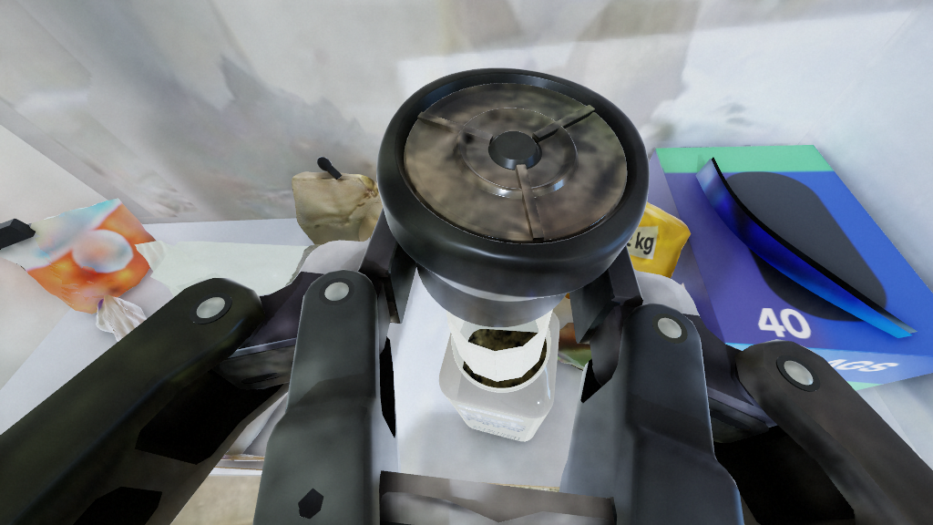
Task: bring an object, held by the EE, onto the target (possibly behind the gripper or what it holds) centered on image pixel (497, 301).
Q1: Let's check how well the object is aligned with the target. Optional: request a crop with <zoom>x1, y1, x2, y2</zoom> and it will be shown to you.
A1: <zoom>290, 30, 720, 460</zoom>
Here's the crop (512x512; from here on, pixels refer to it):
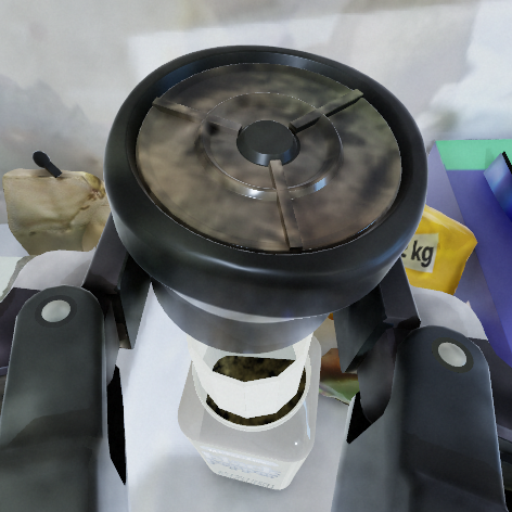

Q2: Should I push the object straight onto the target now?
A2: Not yet. Tilt the object's back end 7° left and 6° away from the camera, pivoting on its lower end. Then push it straight on.

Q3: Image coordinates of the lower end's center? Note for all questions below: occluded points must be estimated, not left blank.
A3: (244, 262)

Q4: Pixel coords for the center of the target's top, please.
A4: (247, 322)

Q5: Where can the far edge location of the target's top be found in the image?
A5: (245, 270)

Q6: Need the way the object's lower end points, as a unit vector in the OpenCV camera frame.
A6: [-0.02, 0.48, 0.88]

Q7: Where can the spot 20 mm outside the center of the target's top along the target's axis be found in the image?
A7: (246, 288)

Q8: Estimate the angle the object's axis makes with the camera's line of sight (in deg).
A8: 32°

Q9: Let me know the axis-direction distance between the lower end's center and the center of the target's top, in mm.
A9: 32.6 mm

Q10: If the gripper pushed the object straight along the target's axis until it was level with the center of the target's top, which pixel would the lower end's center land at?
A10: (247, 323)

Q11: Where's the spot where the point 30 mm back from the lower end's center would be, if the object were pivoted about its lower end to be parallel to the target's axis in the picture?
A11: (240, 163)
